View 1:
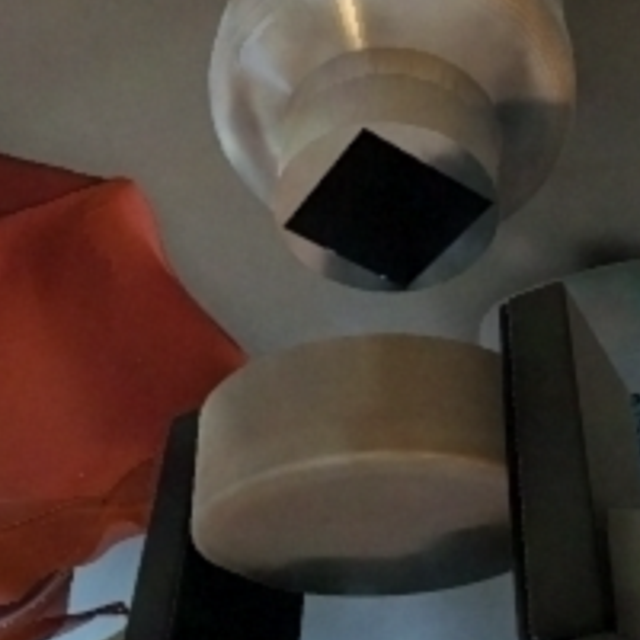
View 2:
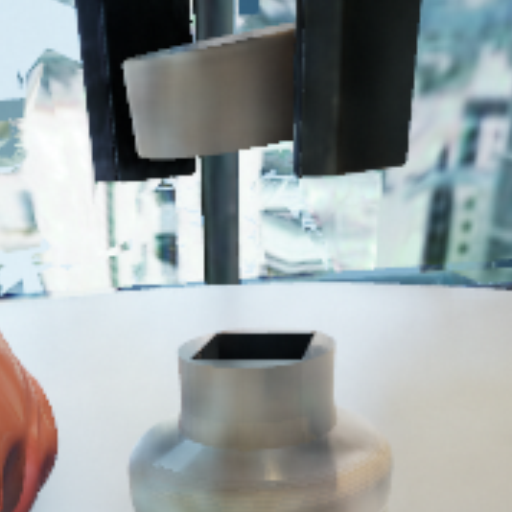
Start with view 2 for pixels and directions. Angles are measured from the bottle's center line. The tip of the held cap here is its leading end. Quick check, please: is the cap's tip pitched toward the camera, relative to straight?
No

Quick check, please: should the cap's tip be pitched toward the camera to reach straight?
Yes

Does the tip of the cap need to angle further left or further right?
Further left

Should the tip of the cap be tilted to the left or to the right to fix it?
The tip should be tilted to the left.
